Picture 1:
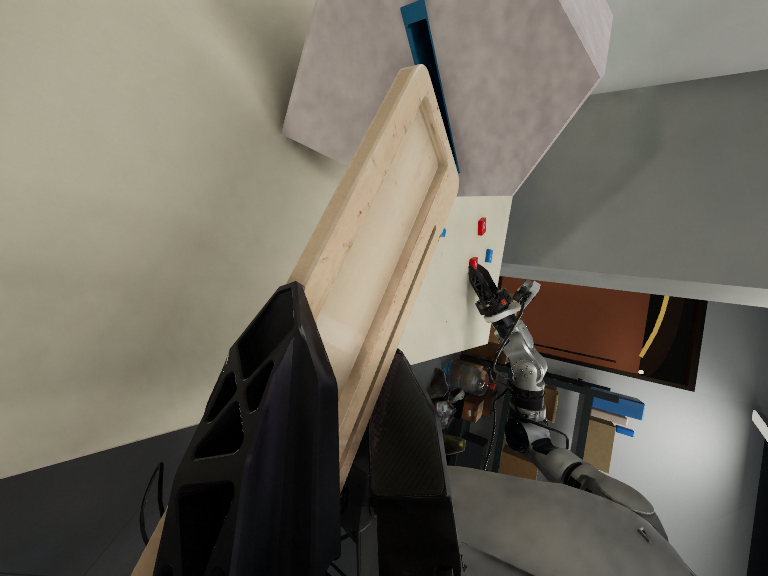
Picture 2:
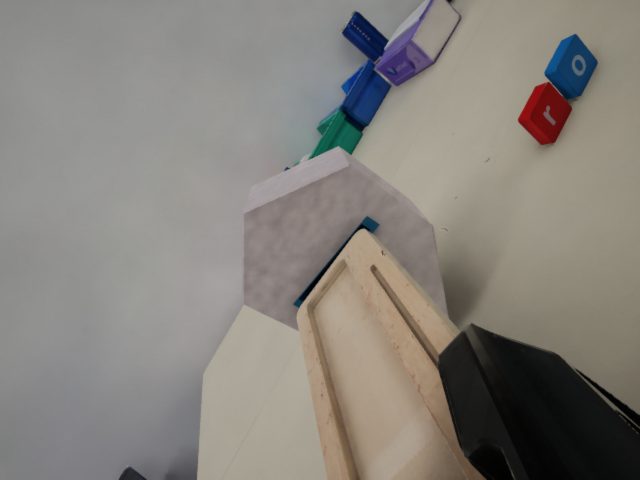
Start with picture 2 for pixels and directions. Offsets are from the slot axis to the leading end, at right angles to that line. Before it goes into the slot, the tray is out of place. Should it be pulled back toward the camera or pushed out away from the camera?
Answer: Pushed out

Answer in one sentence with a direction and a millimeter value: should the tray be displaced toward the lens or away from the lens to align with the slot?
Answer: It should be displaced 6.1 mm away from the lens.

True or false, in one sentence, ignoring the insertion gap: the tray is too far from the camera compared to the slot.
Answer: False, it is not too far from the camera.

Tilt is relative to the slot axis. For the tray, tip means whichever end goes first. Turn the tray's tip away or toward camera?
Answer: toward

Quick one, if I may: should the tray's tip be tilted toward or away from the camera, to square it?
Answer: Toward

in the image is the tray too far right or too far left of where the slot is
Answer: too far left

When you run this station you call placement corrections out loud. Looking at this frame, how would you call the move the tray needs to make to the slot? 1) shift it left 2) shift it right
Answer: 2

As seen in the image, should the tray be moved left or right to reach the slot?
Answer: Right

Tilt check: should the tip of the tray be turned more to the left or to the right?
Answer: right

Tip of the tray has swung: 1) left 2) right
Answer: 1

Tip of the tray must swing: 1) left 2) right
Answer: 2
